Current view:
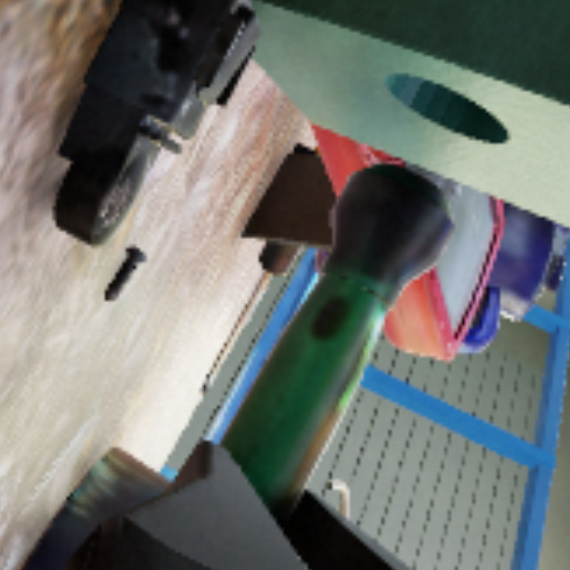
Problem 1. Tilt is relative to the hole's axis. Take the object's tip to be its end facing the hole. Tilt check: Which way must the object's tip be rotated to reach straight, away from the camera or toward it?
The tip must be rotated 5.7° toward the camera.
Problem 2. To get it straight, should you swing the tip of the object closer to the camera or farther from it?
closer
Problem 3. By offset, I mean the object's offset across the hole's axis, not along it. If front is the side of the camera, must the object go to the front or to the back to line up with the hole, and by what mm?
To the front, 13.3 mm.
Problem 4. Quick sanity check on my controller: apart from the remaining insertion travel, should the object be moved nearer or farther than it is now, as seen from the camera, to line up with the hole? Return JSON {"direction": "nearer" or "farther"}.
{"direction": "nearer"}
